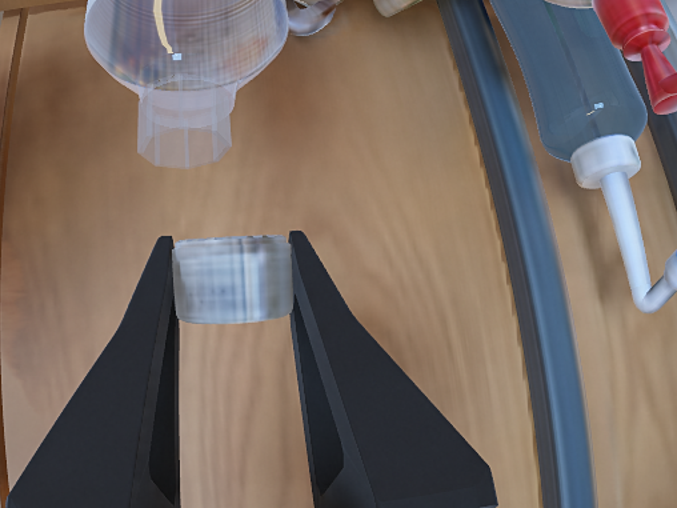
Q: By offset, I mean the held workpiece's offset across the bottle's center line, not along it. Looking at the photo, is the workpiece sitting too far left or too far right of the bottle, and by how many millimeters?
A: Too far right, 10.3 mm
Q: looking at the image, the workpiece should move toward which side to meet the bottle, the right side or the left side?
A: the left side
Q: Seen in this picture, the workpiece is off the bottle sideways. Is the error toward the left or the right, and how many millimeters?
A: Toward the right, 10.3 mm
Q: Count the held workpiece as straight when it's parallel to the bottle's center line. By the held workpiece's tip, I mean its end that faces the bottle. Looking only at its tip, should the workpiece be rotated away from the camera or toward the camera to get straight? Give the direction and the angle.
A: Away from the camera, 16°
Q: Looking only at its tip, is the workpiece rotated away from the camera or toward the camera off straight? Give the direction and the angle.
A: Toward the camera, 16°
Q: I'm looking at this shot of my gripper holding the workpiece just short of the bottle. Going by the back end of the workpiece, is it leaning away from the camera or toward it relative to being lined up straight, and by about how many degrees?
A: Away from the camera, 16°
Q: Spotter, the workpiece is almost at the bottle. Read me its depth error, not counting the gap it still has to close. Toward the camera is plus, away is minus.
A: -1.4 mm
